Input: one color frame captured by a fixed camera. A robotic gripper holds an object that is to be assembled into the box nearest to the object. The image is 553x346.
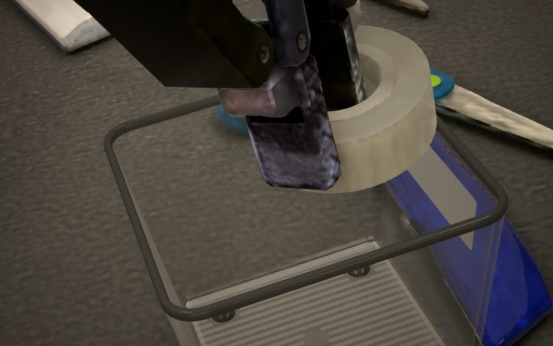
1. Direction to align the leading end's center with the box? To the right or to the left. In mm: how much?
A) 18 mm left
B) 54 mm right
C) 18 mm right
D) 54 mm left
A
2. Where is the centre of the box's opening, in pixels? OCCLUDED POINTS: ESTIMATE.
[288, 163]
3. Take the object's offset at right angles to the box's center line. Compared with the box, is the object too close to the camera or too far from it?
Too far
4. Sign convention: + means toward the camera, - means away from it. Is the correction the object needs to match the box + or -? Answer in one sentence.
The correction is +.
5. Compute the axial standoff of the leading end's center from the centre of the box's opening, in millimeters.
5
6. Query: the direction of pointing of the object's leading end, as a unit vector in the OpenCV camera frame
[0.21, 0.73, 0.65]
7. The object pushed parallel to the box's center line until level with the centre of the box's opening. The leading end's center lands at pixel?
[347, 144]
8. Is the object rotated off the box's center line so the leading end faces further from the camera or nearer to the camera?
further
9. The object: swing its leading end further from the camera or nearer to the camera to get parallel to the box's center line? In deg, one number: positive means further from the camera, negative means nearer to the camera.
-6
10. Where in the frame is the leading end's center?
[345, 130]
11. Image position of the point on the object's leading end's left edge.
[257, 147]
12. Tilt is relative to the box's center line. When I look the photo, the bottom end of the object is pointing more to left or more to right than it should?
right
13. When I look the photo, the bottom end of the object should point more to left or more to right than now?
left
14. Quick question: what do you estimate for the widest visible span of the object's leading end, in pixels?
181
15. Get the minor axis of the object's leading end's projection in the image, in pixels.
117
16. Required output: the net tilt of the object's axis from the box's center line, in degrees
7
